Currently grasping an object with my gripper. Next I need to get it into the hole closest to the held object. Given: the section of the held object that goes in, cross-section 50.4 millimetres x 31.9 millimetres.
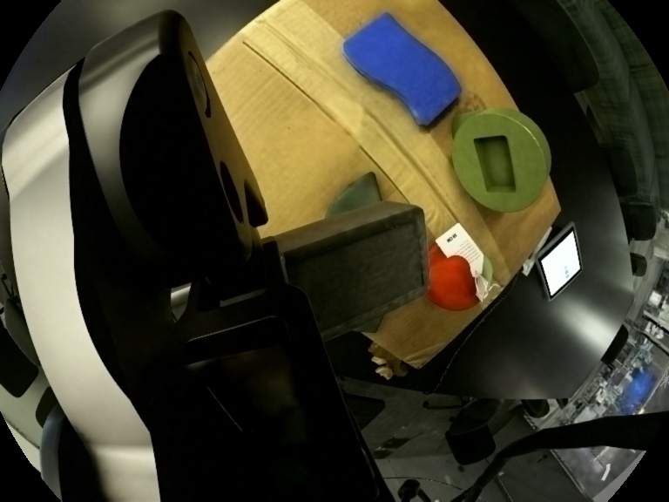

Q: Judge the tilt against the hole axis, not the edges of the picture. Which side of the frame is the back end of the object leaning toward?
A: Left
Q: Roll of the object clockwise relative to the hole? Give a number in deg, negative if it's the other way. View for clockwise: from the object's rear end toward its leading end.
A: 1
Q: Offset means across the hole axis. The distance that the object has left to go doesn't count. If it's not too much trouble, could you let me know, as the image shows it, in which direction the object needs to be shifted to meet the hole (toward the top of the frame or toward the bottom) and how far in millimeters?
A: Toward the top of the frame, 2.4 mm
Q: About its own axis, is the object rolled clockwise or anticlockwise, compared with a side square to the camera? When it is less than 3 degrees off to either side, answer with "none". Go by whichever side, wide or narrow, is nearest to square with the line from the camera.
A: clockwise
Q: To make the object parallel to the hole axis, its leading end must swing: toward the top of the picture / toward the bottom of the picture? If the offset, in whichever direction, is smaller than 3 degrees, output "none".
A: none
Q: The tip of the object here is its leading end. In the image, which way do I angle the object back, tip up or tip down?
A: Tip up
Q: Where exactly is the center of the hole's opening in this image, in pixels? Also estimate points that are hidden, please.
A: (496, 165)
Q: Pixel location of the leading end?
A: (412, 244)
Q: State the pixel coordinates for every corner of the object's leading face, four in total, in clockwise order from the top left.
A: (390, 200), (425, 206), (433, 291), (402, 273)
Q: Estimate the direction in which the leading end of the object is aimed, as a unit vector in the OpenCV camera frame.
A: [0.91, -0.34, 0.26]
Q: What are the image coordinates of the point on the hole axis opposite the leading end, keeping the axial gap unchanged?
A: (414, 243)
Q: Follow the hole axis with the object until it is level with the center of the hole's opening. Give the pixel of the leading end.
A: (494, 166)
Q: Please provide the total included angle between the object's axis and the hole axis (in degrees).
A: 16 degrees
